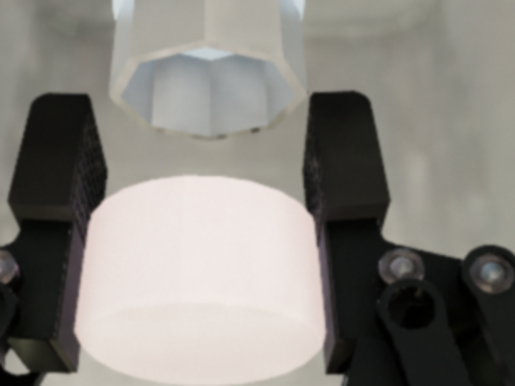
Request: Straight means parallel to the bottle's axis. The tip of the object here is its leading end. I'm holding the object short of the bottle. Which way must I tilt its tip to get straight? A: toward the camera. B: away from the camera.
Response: A

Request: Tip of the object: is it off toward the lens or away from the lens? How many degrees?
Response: Away from the lens, 12°

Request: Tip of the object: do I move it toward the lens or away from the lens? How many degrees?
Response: Toward the lens, 12°

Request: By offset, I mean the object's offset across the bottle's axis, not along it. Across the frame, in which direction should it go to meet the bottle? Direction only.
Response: right

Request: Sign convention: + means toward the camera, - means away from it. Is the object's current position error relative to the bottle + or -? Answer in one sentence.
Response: The error is -.

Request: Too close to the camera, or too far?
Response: Too far.
